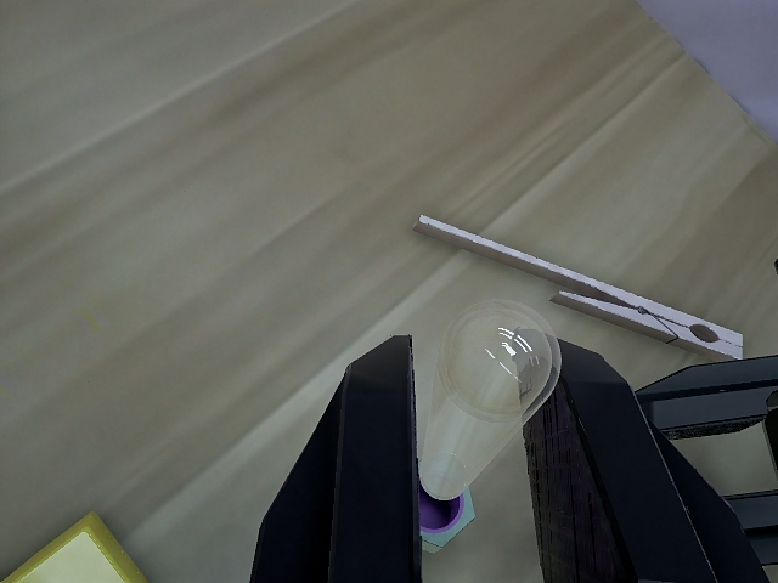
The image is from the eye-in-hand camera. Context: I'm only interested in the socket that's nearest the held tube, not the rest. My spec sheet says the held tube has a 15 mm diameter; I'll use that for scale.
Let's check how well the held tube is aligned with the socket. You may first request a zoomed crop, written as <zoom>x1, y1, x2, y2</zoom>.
<zoom>380, 400, 550, 570</zoom>
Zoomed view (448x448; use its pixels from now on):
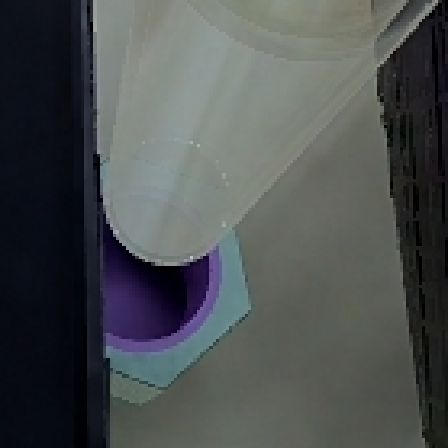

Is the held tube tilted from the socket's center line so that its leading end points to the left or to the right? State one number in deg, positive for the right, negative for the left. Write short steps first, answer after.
Leading end at [168, 198]
50 mm back along its center line: [192, 148]
If it were straight, that would be at [203, 125]
The difference has a component of 11.1 px to the left
At about 11.14 px/mm, that's 11.1 / 11.14 = 1.0 mm
Its back end leans asin(1.0 / 50) = 1° that way, so its leading end points to the right
=> 1

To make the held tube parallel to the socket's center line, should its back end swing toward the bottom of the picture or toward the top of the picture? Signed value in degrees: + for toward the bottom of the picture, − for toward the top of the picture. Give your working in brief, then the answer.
Leading end at [168, 198]
50 mm back along its center line: [192, 148]
If it were straight, that would be at [203, 125]
The difference has a component of 22.6 px toward the bottom of the picture
At about 11.2 px/mm, that's 22.6 / 11.2 = 2.0 mm
Its back end leans asin(2.0 / 50) = 2° that way, so its leading end points toward the top of the picture
=> -2

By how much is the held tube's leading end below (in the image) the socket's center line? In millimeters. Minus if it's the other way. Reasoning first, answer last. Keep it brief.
Leading end at [168, 198], socket at [140, 267]
Gap along the axis ≈ 3.2 mm
Pushed straight in, it lands at [167, 202]
Its miss has a component of 65.5 px toward the top of the picture
Scale that way ≈ 8.85 px/mm
Offset = 65.5 / 8.85 = 7.4 mm
=> -7.4
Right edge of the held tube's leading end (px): [234, 198]
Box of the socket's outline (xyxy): [69, 196, 210, 341]
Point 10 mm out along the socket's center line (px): [144, 258]
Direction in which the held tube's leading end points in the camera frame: [0.03, 0.34, 0.94]
